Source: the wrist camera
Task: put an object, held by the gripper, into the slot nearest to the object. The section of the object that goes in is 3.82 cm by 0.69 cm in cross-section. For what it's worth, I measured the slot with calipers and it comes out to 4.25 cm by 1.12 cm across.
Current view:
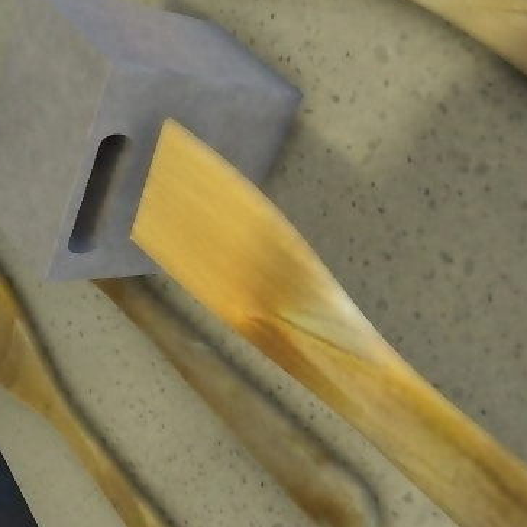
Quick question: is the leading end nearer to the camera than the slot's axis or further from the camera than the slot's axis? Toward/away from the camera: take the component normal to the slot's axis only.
nearer
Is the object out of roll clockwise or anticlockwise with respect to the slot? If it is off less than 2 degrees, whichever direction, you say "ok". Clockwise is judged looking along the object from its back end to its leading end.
ok
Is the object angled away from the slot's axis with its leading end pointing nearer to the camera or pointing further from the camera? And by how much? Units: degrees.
1.8 degrees further
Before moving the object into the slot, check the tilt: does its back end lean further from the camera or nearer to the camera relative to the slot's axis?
nearer
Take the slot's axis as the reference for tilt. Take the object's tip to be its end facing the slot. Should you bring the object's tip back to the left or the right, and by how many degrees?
The right, 5.1°
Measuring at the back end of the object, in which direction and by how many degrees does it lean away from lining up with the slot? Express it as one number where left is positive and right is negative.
-5.1°
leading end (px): (150, 180)
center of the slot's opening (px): (99, 196)
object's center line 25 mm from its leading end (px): (205, 225)
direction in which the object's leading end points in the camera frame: [-0.69, -0.58, 0.43]
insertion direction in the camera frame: [-0.64, -0.65, 0.41]
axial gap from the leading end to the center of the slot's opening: 14.3 mm
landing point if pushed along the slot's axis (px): (123, 152)
